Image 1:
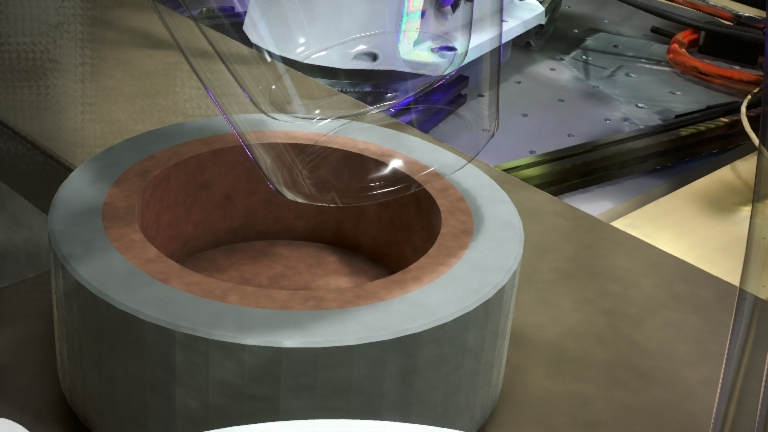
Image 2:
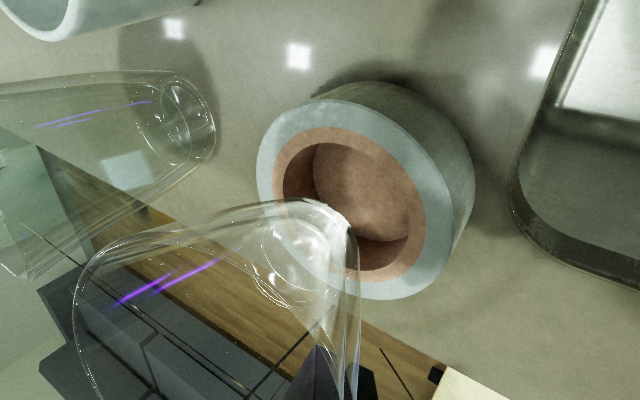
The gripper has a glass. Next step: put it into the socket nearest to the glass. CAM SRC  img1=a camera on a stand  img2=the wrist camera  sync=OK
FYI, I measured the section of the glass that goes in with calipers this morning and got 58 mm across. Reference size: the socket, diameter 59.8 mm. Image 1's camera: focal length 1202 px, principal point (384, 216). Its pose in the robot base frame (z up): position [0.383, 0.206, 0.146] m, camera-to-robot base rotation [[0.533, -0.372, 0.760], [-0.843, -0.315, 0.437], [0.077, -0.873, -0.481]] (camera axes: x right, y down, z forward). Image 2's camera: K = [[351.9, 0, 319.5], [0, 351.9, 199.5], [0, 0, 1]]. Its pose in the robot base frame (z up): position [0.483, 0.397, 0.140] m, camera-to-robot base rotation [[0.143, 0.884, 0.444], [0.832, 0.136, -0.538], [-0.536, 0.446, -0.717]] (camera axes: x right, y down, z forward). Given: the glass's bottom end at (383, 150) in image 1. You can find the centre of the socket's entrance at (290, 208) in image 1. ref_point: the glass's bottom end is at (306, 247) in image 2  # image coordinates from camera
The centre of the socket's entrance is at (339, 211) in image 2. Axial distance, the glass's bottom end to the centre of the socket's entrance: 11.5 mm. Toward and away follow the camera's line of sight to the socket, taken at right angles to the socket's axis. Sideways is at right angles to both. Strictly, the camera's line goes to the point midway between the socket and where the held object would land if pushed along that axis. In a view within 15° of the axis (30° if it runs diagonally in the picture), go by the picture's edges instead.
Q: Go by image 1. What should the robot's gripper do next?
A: Swing the glass's tail end 18° to the right, pivoting on its leading end. Move the glass 17.4 mm to the left and 5.1 mm nearer to the camera. Then guide it straight in.
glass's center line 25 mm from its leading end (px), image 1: (351, 33)
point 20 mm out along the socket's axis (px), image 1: (294, 115)
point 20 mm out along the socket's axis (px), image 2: (313, 236)
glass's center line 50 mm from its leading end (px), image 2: (248, 318)
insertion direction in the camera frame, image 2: [0.54, -0.45, 0.72]
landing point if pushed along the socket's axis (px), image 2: (320, 233)
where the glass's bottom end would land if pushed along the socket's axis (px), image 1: (378, 202)
